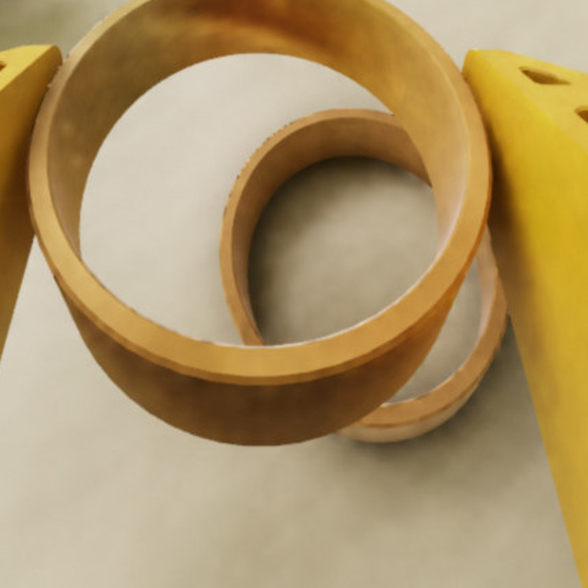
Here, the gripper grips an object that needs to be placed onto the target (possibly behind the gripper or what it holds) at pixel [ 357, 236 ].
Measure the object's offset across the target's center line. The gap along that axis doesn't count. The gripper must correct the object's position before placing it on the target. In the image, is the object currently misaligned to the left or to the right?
To the left

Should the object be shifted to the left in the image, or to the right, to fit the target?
It should be shifted to the right.

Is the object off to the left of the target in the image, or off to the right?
It's off to the left.

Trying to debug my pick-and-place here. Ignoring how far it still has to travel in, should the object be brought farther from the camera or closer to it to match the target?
Farther

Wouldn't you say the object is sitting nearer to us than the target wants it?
Yes

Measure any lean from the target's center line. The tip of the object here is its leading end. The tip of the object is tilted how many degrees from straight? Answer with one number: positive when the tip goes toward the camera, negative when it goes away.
+6°

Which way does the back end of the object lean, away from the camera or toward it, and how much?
Away from the camera, 6 degrees.

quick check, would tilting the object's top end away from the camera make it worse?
yes

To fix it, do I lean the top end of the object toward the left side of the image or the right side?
Left side

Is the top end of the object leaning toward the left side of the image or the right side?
Right side
